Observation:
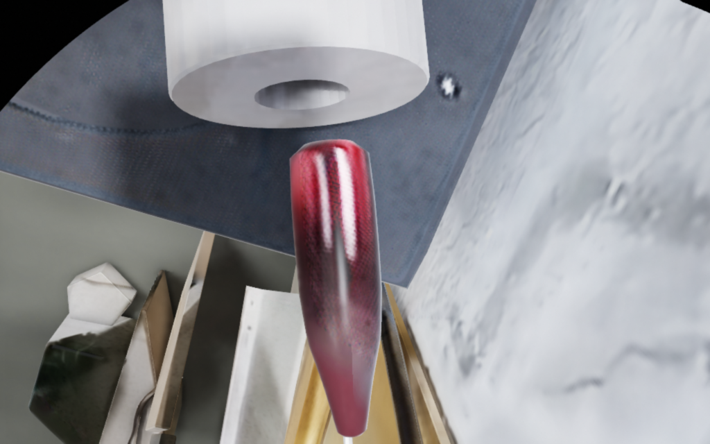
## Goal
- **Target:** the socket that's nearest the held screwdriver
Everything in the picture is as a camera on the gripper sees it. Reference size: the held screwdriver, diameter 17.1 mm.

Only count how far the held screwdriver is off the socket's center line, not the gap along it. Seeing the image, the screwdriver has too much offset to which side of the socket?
The right

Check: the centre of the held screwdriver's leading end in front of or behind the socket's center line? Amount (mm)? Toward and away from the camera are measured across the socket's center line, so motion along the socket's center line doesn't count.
Behind, 5.1 mm

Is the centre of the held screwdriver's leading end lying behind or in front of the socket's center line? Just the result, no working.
Behind

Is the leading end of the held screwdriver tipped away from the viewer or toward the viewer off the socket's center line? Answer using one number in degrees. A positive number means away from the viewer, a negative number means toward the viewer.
-2

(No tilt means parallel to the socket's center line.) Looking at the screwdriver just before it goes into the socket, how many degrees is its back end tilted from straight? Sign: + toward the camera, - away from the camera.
-2°

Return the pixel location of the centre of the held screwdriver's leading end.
(328, 144)

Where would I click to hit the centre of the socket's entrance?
(302, 95)

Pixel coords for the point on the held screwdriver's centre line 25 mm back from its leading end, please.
(338, 266)

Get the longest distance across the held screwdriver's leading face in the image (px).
68 px

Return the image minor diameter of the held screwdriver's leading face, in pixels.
13 px

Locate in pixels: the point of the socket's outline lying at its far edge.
(304, 109)

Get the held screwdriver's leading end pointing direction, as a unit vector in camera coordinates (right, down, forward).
[-0.08, -1.00, 0.05]

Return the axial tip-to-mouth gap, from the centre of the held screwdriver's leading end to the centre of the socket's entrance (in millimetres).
9.0 mm

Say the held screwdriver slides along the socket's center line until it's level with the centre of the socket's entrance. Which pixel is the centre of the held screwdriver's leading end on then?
(324, 101)
